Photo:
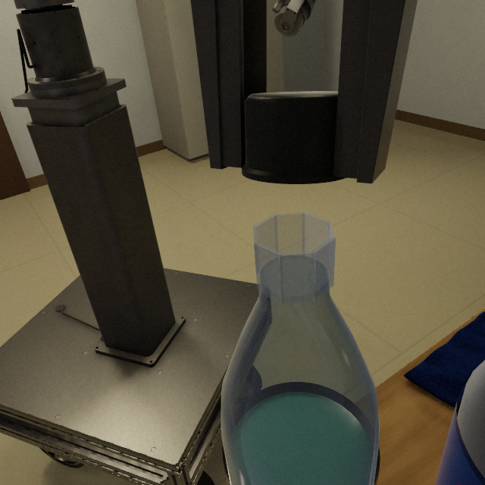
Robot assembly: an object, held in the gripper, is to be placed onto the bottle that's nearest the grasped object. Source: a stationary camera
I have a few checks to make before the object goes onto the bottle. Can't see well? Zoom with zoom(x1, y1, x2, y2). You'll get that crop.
zoom(150, 70, 410, 330)
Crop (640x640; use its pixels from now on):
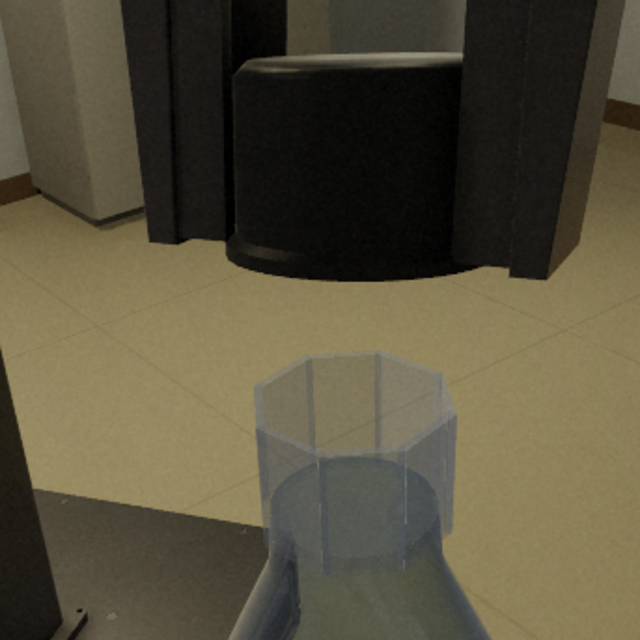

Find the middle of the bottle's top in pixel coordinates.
[352, 398]

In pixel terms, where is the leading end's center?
[359, 251]

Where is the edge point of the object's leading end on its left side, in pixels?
[226, 251]

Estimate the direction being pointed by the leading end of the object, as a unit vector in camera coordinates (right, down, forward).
[0.03, 0.94, 0.35]

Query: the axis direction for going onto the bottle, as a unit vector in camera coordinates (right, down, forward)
[0.09, 0.84, 0.53]

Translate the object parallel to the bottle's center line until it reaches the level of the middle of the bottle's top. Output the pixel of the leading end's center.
[363, 385]

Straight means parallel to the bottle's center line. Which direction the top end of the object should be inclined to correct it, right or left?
It should be inclined to the left.

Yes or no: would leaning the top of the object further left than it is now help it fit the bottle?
yes

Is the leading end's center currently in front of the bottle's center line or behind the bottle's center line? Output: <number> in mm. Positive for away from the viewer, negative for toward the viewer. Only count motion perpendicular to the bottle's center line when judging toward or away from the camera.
4

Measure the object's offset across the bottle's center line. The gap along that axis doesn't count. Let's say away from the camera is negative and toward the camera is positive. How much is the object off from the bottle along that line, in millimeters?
-4 mm

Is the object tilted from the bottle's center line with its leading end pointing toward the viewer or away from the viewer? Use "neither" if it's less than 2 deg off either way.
Toward

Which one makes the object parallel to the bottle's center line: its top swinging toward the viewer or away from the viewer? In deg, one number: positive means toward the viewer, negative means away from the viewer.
12

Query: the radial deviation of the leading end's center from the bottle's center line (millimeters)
4 mm
